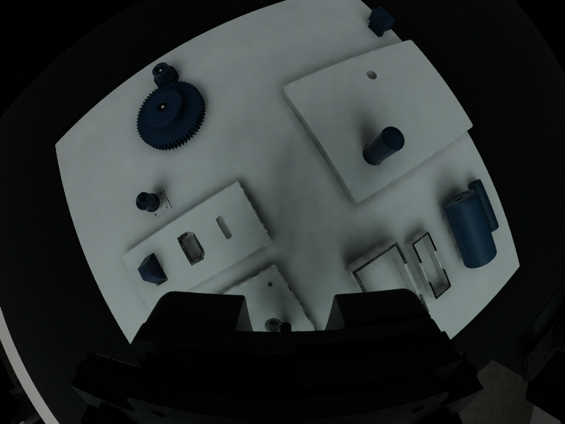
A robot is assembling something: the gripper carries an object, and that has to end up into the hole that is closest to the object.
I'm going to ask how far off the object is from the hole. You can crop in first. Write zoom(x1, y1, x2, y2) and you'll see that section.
zoom(230, 280, 330, 380)
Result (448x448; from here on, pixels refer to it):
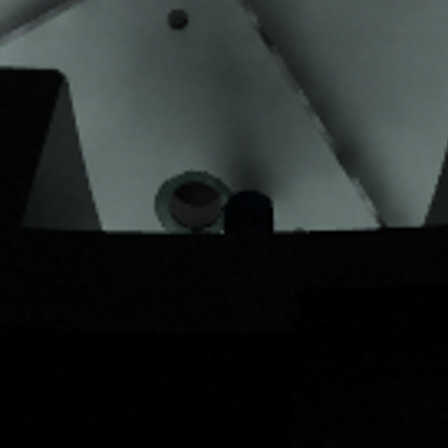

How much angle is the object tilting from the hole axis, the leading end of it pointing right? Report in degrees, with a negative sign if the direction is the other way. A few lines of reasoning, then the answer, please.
Leading end at [248, 209]
10 mm back along its center line: [249, 241]
If it were straight, that would be at [249, 233]
The difference has a component of 0.5 px left
At about 6.53 px/mm, that's 0.5 / 6.53 = 0.1 mm
Its tail end leans asin(0.1 / 10) = 1° that way, so its leading end points right
=> 1

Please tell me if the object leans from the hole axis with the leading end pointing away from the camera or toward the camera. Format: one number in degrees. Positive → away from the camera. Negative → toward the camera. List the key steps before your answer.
If it were straight, the object would be seen about 23° from end-on
It's seen about 32° from end-on
Its tail end leans 32 - 23 = 9° away from the camera, so its leading end points toward the camera
=> -9

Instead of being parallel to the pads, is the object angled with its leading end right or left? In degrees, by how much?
0°

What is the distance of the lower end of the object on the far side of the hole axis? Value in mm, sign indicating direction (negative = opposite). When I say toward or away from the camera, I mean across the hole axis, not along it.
-0.8

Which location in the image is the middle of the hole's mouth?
[195, 205]

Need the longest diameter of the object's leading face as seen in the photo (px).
50 px

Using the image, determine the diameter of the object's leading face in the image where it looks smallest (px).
41 px

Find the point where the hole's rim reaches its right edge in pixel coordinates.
[223, 206]

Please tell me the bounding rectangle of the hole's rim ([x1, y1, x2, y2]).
[168, 181, 223, 229]

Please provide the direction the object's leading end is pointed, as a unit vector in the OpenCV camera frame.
[0.00, -0.08, 1.00]

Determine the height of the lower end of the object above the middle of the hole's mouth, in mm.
3.1 mm

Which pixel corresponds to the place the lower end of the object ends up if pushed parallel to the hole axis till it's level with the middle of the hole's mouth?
[248, 201]
